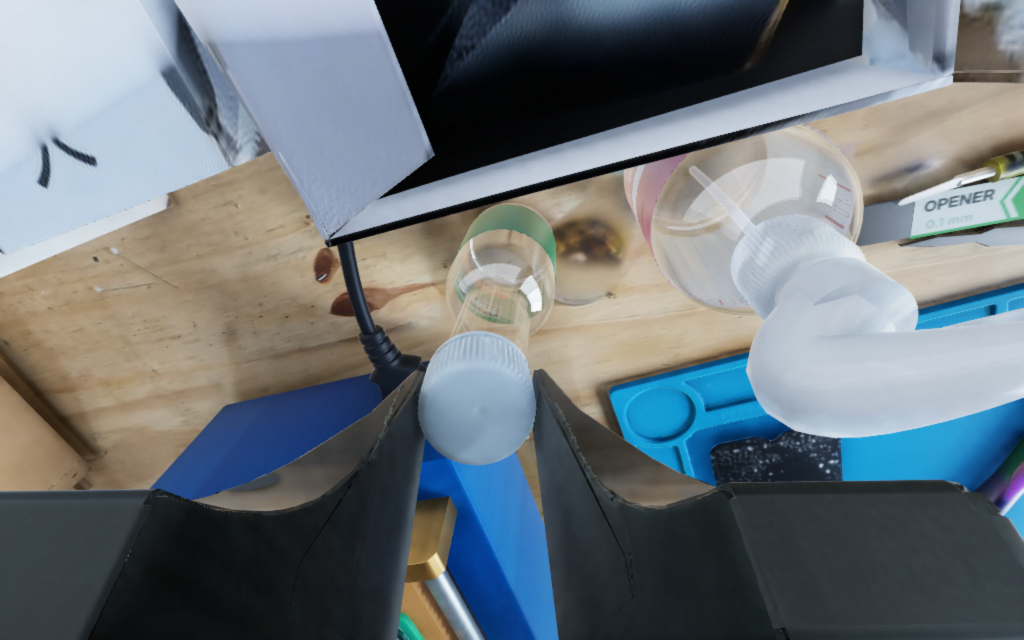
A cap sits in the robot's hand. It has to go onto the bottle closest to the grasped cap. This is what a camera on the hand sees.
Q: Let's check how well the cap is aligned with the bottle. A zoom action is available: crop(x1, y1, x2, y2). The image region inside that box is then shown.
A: crop(360, 250, 620, 510)
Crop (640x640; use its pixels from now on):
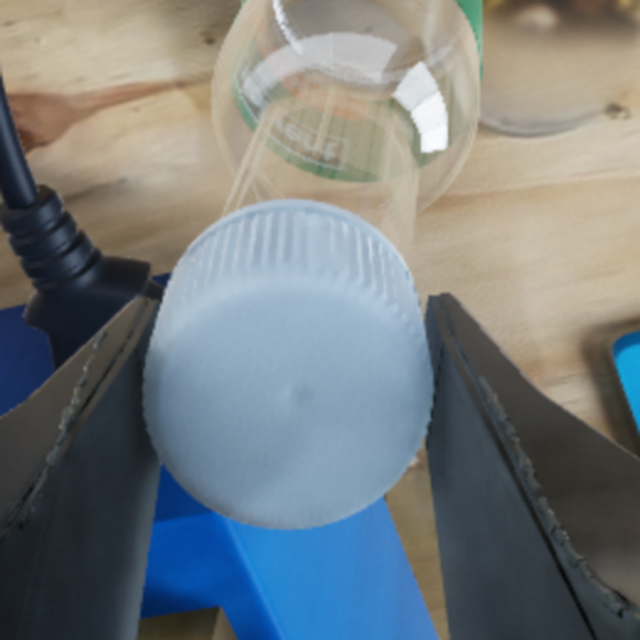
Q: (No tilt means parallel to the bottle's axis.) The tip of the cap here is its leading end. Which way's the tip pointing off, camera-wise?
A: Away from the camera.
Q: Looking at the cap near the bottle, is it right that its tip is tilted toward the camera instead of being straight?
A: No
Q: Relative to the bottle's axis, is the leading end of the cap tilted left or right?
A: left
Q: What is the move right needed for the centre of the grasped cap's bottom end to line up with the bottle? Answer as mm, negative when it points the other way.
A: 0.3
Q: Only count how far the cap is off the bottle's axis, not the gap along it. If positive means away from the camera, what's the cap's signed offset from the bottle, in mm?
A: +0.9 mm
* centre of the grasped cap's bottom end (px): x=292, y=321
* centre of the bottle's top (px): x=313, y=235
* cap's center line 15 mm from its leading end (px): x=289, y=372
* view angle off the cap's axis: 22 deg
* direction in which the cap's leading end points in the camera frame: [-0.04, -0.27, 0.96]
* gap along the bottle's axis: 18.6 mm
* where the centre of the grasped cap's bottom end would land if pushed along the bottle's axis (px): x=310, y=240
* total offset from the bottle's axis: 1.0 mm
